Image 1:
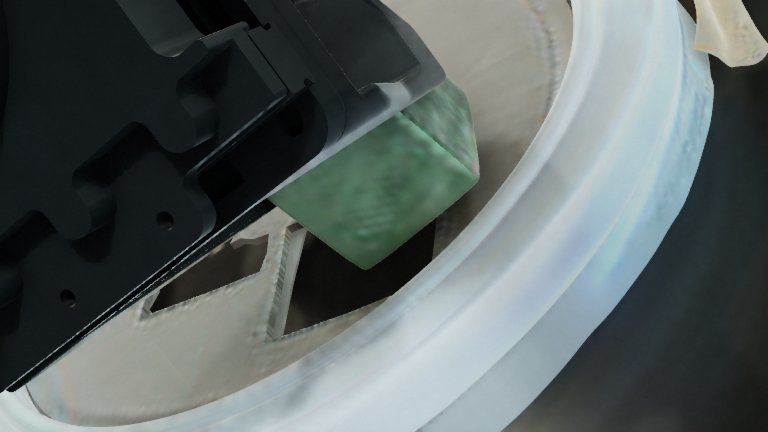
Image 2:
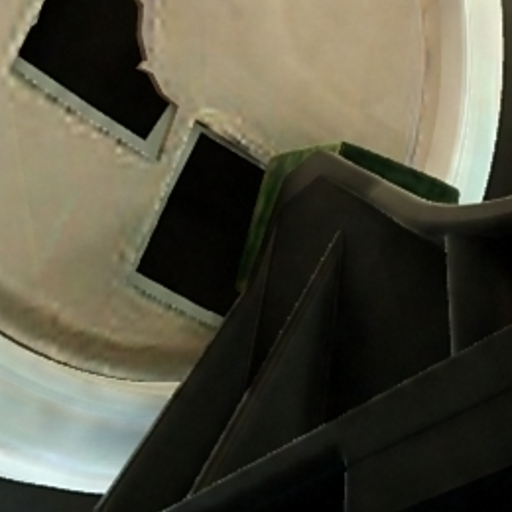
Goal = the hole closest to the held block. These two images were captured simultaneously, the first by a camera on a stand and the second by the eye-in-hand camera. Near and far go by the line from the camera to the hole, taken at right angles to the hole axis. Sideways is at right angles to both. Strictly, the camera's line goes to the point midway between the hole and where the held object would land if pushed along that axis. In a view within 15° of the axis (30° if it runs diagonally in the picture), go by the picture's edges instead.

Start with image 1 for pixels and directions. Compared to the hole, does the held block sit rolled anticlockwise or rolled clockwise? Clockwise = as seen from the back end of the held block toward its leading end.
anticlockwise

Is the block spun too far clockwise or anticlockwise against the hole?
anticlockwise

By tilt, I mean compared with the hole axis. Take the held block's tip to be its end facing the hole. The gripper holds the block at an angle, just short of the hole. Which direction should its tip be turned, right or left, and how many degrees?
Left, 13 degrees

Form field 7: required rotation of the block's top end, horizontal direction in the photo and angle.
Right, 13°

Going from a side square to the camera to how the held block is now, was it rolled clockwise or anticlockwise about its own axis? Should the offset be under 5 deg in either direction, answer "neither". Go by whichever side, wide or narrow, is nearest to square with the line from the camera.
clockwise
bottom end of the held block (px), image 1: (419, 183)
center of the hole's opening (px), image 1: (354, 250)
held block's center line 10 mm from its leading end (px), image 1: (382, 153)
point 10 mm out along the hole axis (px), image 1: (326, 215)
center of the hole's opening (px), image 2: (231, 237)
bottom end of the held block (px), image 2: (310, 241)
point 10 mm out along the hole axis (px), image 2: (263, 239)
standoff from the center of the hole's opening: 4.1 mm
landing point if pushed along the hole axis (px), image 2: (297, 239)
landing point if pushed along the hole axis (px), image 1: (430, 198)

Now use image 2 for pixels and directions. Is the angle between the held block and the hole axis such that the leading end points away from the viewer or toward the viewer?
away

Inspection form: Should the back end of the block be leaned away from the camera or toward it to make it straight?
The back end should be leaned 13° away from the camera.
